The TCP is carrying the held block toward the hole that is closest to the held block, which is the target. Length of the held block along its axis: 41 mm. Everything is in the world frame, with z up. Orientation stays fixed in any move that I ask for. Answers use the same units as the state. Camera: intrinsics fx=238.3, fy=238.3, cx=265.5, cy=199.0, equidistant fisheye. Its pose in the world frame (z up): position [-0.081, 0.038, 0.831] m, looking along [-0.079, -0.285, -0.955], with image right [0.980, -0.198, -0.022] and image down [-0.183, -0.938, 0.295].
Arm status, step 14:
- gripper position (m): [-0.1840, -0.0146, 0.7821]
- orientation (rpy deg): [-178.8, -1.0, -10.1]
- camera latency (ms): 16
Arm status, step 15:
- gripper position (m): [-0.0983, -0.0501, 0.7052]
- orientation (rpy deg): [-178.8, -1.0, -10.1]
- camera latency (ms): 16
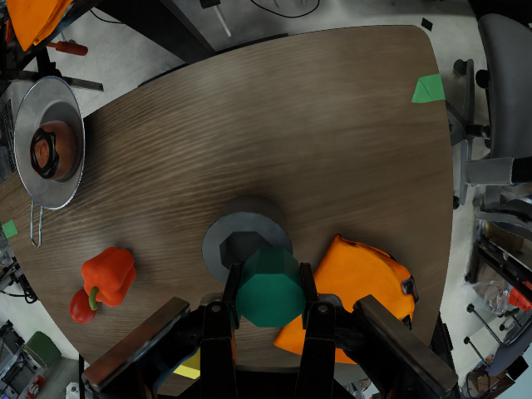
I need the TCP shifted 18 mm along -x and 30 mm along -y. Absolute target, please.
[-0.1163, -0.0801, 0.7052]

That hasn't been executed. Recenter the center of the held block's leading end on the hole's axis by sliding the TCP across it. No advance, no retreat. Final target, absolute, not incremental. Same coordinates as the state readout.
[-0.1142, -0.0371, 0.7052]
